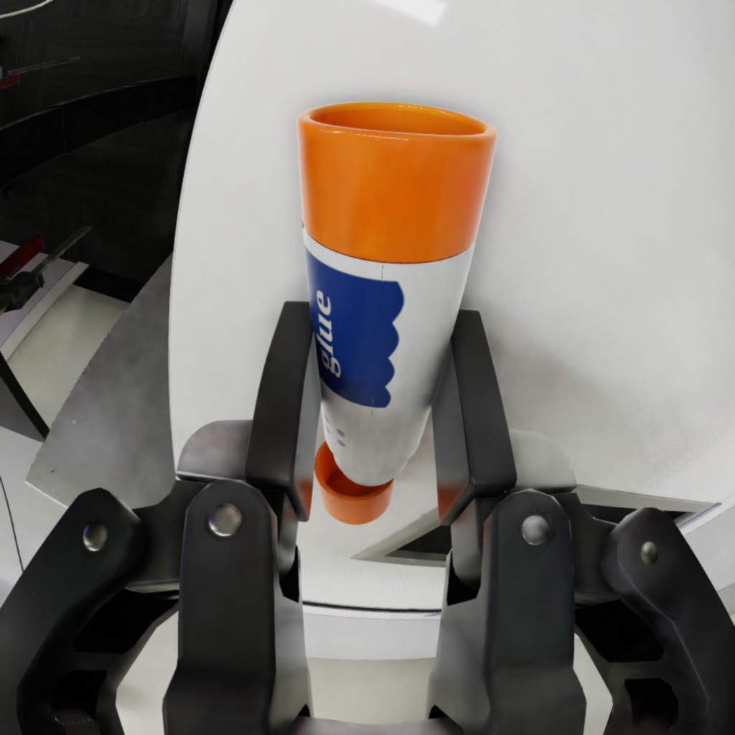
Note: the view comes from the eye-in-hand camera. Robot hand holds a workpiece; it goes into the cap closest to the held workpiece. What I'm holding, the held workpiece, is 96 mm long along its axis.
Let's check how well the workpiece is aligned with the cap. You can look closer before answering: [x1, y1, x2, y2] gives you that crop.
[160, 130, 530, 500]
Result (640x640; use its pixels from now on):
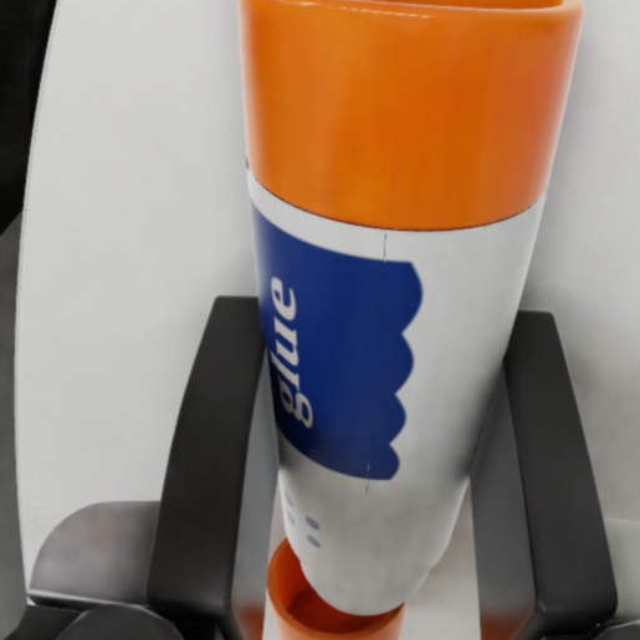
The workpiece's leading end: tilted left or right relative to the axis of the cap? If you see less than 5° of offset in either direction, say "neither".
neither
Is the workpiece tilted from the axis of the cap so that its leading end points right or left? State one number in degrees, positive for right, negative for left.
-1
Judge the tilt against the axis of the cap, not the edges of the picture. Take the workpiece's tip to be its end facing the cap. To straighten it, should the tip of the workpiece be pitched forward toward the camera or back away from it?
The tip should be pitched forward toward the camera.
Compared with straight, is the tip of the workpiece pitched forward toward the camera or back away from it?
The tip is pitched back away from the camera.
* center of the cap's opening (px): (338, 575)
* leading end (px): (364, 562)
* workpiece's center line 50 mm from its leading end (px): (381, 374)
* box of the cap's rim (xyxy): [273, 522, 402, 634]
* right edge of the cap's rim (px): (402, 576)
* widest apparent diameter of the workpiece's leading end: 114 px
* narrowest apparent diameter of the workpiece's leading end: 101 px
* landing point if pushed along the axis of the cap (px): (363, 574)
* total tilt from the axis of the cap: 4°
